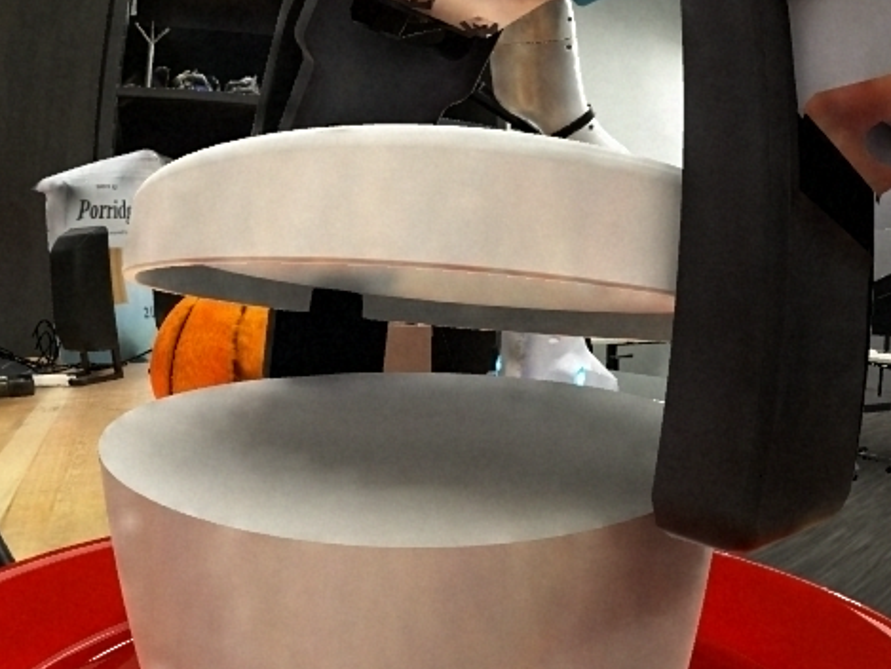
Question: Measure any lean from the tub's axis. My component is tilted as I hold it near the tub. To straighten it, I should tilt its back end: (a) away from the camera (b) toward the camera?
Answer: b

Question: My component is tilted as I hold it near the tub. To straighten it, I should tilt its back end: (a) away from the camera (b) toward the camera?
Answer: b

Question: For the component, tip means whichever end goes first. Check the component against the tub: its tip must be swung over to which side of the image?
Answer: Right

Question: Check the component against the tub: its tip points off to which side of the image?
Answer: Left

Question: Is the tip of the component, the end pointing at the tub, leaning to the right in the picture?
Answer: No

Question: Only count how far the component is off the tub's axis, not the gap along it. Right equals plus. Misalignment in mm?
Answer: 5.9 mm

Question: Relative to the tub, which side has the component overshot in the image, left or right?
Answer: Right

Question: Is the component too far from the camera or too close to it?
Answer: Too far from the camera, by 1.9 mm.

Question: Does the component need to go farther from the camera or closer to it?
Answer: Closer to the camera, by 1.9 mm.
